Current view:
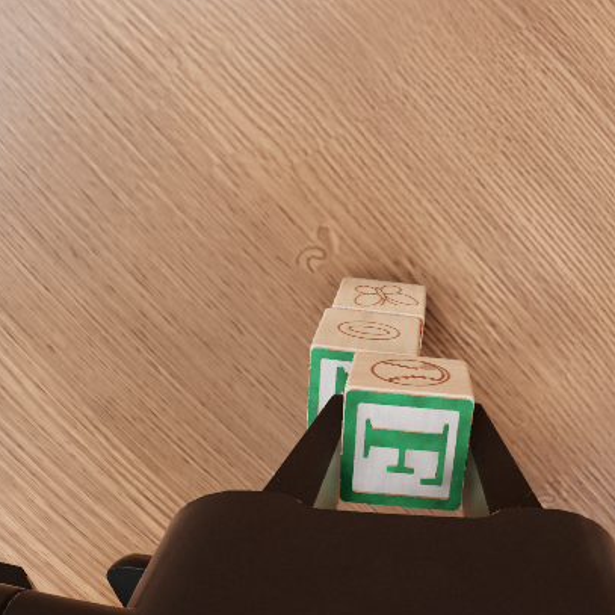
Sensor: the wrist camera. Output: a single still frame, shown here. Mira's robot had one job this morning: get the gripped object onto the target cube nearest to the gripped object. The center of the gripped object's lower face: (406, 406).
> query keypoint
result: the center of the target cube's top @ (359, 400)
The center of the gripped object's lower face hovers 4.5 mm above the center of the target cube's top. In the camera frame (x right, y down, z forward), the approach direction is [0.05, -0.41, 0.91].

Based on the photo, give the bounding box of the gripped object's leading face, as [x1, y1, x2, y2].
[349, 350, 465, 458]
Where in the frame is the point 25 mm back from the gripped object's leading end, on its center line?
(404, 444)
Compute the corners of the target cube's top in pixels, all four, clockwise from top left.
(310, 347), (416, 360), (405, 448), (306, 436)
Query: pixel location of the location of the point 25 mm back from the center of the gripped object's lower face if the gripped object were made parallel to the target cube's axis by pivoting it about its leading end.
(401, 458)
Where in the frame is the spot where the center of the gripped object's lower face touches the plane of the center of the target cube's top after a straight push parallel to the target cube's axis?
(407, 397)
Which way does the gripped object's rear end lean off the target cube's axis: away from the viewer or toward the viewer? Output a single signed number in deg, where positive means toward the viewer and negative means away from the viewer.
9.0
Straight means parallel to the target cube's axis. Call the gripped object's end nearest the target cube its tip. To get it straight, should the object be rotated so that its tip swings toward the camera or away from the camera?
Toward the camera
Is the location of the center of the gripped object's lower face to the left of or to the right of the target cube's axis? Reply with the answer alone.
right
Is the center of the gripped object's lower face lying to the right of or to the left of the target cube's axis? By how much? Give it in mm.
right, 13.0 mm
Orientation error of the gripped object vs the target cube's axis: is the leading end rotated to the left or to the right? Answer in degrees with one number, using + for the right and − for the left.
-0.4
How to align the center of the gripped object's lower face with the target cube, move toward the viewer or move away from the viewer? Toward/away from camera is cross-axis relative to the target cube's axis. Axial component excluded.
away
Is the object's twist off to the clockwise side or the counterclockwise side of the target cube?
counterclockwise
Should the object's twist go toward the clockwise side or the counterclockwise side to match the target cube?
clockwise
